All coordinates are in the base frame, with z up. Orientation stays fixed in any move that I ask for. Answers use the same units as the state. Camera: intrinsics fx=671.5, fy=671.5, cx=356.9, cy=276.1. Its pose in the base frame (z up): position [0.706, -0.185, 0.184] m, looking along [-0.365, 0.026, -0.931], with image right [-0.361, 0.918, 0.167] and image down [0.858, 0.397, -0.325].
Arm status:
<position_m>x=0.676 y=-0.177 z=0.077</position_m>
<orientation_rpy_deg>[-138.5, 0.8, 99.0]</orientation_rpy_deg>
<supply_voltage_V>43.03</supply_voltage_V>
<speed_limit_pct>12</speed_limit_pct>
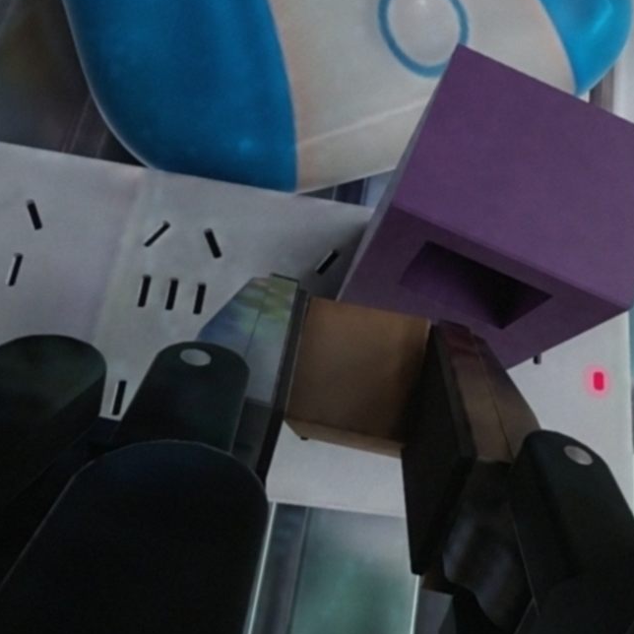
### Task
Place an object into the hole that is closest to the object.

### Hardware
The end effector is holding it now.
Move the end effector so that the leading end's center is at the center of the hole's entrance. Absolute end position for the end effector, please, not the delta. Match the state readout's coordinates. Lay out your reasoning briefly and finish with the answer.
Now at x=0.676 y=-0.177 z=0.077
Move by x=-0.010 y=0.012 z=0.008
x: 0.676 - 0.010 = 0.666
y: -0.177 + 0.012 = -0.165
z: 0.077 + 0.008 = 0.085
Final answer: x=0.666 y=-0.165 z=0.085
